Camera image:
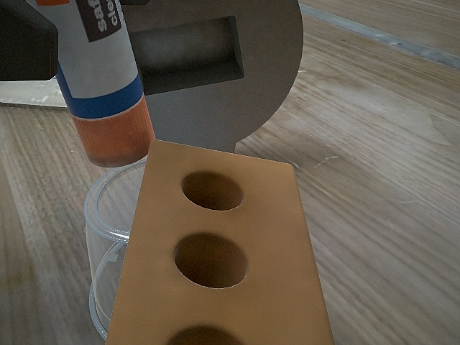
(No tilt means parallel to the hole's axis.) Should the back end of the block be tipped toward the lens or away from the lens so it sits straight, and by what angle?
Away from the lens, 2°

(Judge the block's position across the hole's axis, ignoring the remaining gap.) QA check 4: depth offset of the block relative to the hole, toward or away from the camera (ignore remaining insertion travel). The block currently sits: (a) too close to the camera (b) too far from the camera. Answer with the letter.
b

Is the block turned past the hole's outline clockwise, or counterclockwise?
clockwise

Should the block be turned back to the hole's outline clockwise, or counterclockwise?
counterclockwise

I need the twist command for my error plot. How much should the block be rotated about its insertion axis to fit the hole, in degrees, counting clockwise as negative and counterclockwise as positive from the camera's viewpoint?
19°

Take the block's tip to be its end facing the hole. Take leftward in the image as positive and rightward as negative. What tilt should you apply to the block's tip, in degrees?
10°

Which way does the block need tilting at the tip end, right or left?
Left
